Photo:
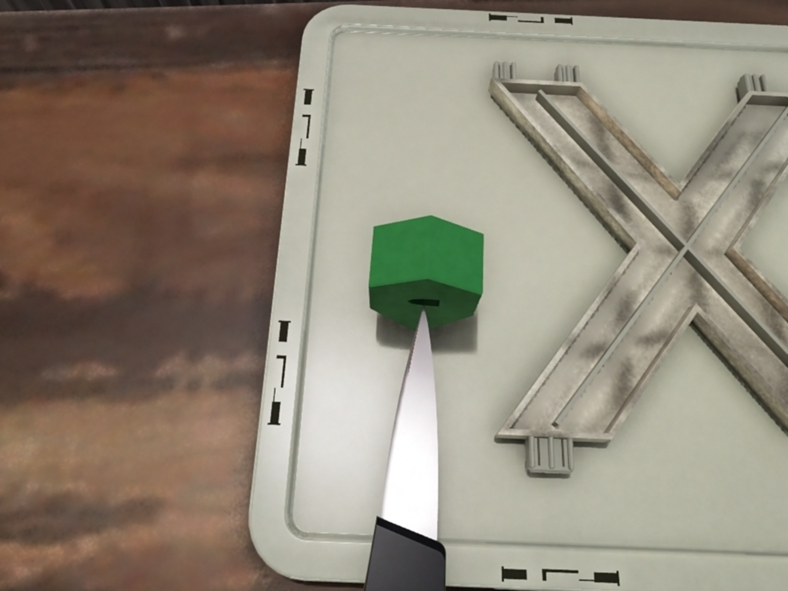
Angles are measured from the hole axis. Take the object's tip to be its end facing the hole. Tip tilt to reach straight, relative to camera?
4° toward the camera.
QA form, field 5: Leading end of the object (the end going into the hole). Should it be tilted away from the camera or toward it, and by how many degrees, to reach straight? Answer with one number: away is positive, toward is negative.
-4°
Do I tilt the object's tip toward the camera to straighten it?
Yes.
